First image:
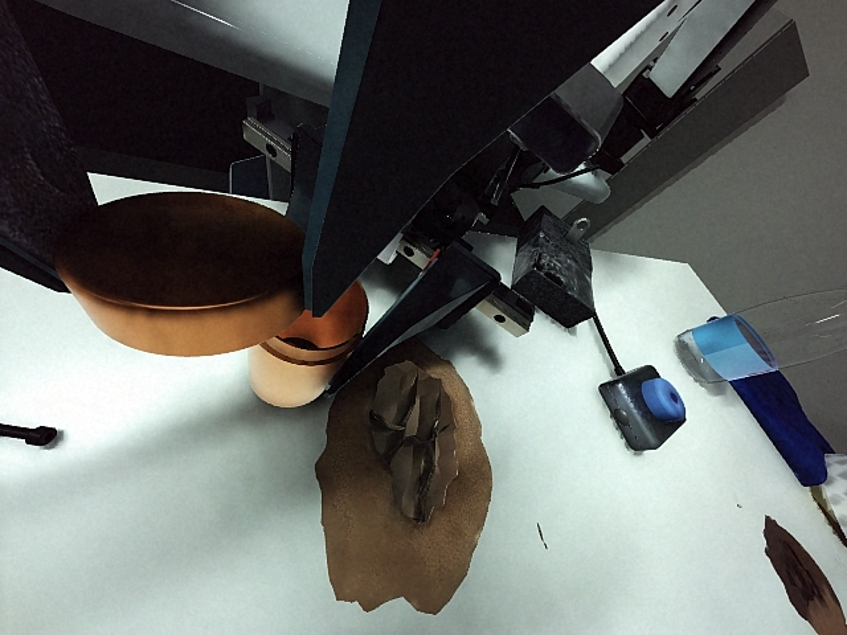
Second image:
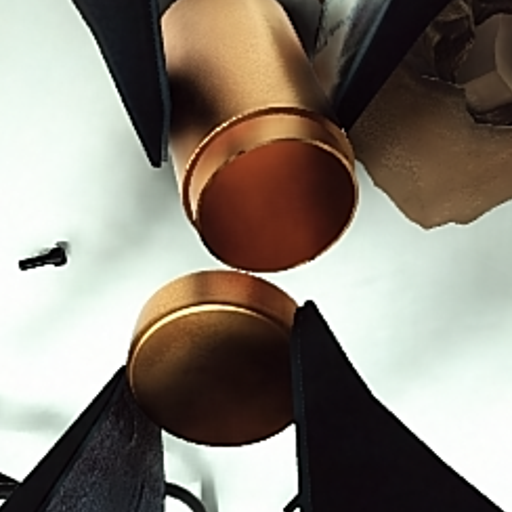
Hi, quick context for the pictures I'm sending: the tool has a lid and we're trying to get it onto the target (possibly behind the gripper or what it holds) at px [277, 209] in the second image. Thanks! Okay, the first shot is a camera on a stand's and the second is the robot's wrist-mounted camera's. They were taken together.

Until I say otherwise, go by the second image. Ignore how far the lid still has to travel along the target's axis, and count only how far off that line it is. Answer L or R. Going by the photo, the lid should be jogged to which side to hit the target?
R
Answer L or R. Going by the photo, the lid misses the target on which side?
L
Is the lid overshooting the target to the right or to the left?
left
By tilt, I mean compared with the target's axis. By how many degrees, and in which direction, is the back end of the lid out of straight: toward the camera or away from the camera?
12°, toward the camera
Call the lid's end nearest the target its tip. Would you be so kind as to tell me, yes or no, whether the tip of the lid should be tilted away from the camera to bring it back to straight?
No
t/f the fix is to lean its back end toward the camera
false
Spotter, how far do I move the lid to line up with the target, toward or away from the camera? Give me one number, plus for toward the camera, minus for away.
+14.6 mm
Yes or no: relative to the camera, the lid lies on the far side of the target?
Yes
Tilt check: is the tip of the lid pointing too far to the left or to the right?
right
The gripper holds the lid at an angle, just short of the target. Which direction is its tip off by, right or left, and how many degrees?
Right, 11 degrees
